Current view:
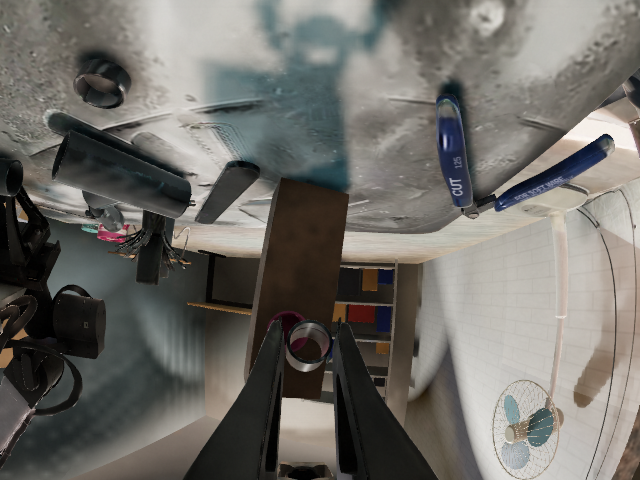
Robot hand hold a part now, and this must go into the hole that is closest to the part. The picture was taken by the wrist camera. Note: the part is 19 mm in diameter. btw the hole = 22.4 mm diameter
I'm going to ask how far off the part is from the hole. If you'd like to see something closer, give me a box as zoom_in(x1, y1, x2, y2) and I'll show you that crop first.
zoom_in(240, 290, 360, 410)
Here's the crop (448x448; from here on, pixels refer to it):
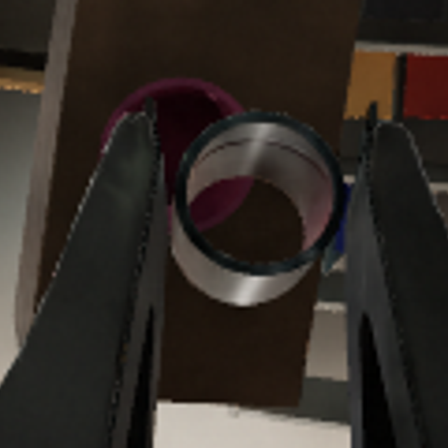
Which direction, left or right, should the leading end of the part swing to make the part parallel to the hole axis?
Left
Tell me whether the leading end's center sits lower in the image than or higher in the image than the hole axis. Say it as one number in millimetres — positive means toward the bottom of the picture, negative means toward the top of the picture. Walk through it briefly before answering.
Leading end at (242, 235), hole at (179, 157)
Gap along the axis ≈ 25.9 mm
Pushed straight in, it lands at (200, 195)
Its miss has a component of 38.8 px toward the bottom of the picture
Scale that way ≈ 6.22 px/mm
Offset = 38.8 / 6.22 = 6.2 mm
So: 6.2
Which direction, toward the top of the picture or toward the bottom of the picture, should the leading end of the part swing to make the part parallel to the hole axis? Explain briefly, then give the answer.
Leading end at (242, 235)
20 mm back along its center line: (257, 200)
If it were straight, that would be at (286, 276)
The difference has a component of 73.1 px toward the top of the picture
At about 8.26 px/mm, that's 73.1 / 8.26 = 8.8 mm
Its tail end leans asin(8.8 / 20) = 26° that way, so its leading end points toward the bottom of the picture
So: Up
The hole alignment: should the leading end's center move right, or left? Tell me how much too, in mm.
3.2 mm left
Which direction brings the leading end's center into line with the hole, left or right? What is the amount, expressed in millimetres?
3.2 mm left
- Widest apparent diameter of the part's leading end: 144 px
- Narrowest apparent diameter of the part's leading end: 136 px
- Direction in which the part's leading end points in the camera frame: [-0.13, 0.57, 0.81]
